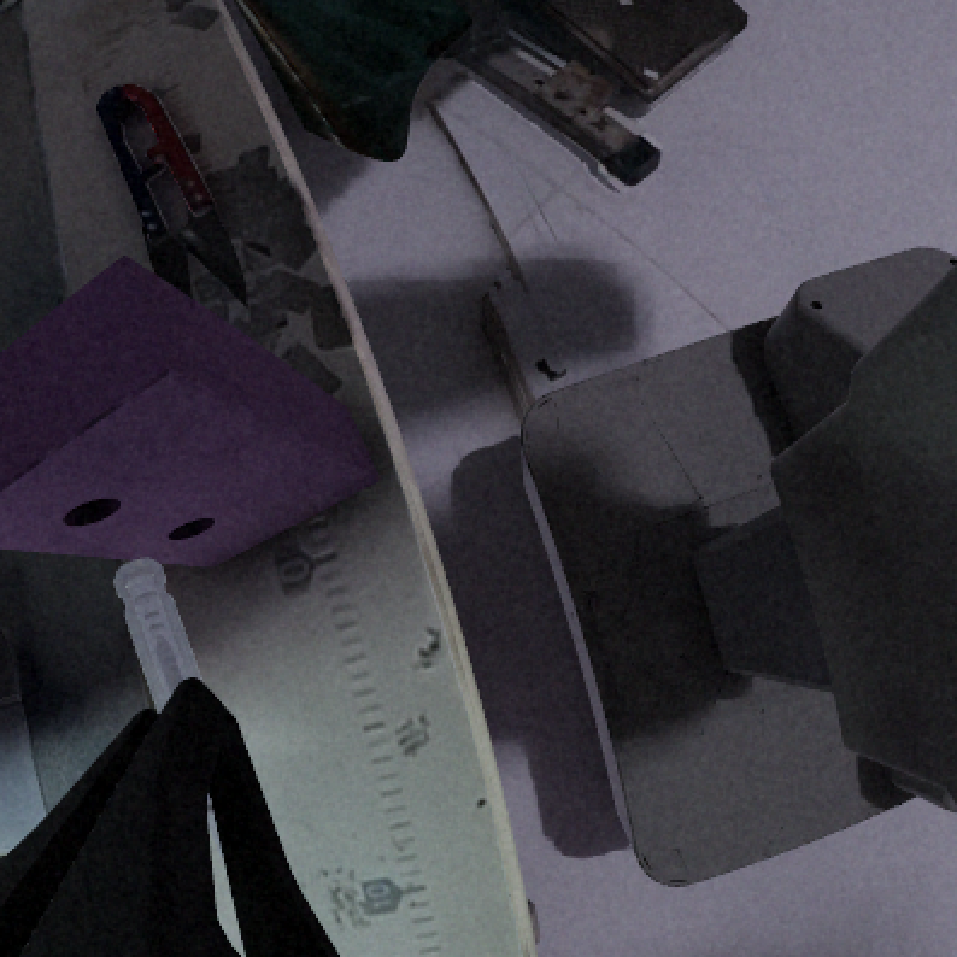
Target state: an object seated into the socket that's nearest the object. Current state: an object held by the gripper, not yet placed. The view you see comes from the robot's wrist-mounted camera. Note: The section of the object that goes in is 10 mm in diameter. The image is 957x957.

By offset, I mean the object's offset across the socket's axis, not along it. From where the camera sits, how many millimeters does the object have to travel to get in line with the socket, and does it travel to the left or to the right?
4.7 mm, to the left
